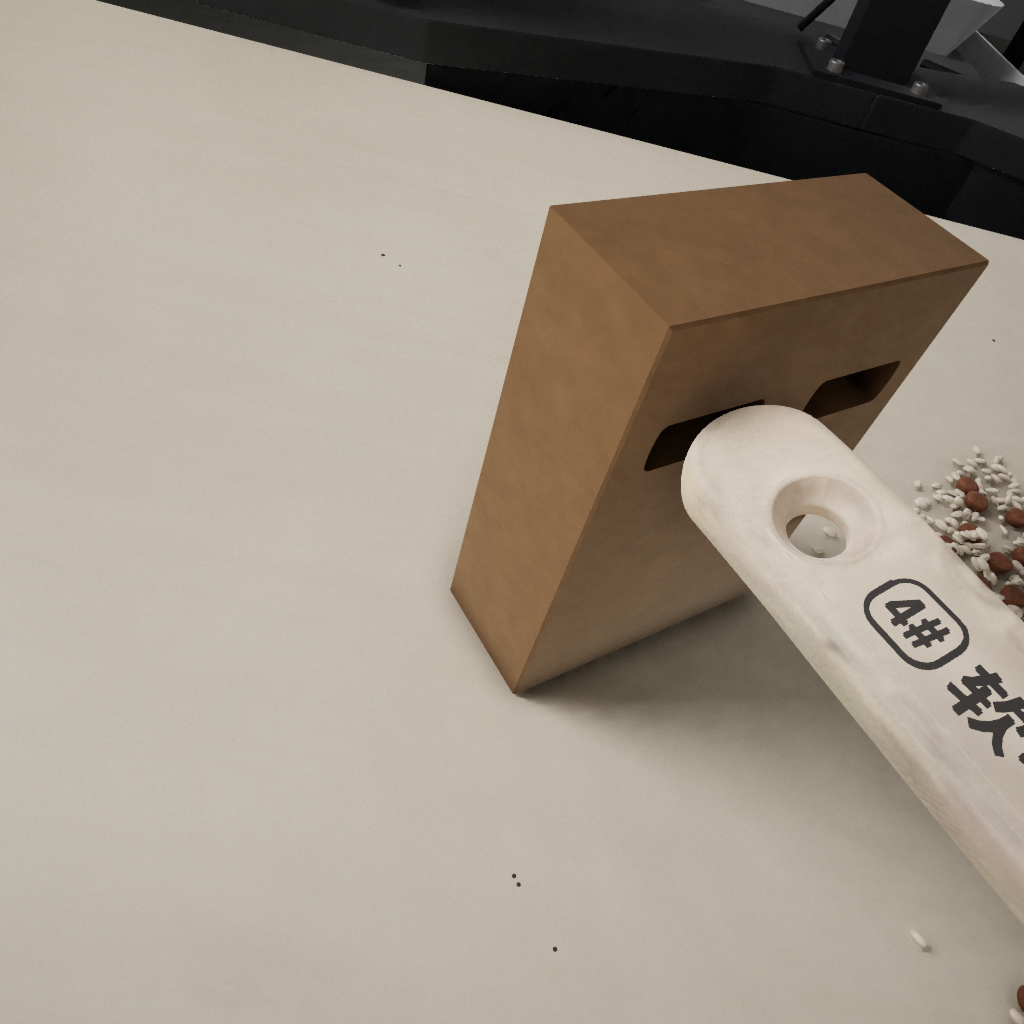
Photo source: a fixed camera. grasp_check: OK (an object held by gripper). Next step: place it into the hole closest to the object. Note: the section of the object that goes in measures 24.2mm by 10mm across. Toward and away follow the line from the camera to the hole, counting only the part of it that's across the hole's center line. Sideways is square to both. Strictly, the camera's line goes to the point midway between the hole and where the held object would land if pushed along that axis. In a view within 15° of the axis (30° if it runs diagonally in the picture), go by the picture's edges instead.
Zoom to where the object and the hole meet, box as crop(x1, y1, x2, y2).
crop(434, 170, 1024, 760)
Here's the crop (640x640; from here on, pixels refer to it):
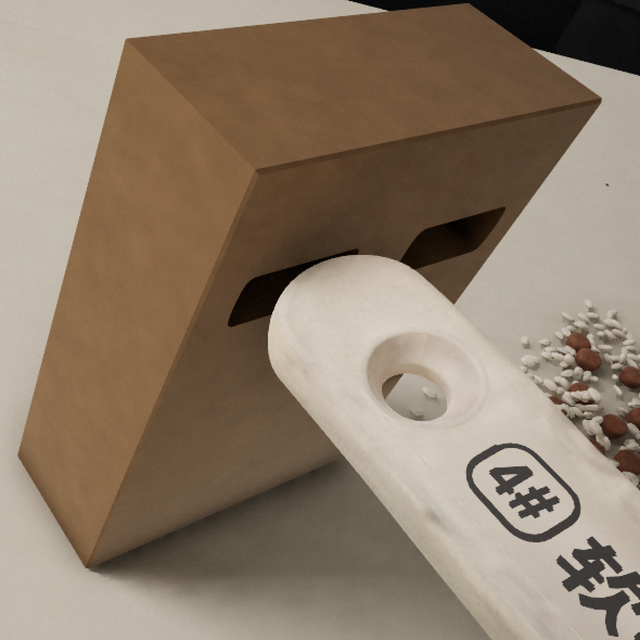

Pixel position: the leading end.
x=306, y=281

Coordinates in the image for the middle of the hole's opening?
x=294, y=287

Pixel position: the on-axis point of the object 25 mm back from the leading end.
x=423, y=406

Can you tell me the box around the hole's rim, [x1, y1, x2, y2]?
[223, 246, 363, 329]

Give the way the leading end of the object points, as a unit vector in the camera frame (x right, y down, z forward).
[-0.49, -0.71, 0.51]

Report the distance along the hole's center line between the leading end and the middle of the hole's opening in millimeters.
5 mm

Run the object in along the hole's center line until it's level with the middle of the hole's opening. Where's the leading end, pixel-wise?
x=284, y=258

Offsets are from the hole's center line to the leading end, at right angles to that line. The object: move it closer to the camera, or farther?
Farther

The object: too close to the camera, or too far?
Too close

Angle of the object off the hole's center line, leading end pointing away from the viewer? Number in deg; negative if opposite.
1

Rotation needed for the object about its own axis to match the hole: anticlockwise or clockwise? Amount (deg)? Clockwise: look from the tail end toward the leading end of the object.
17 degrees clockwise
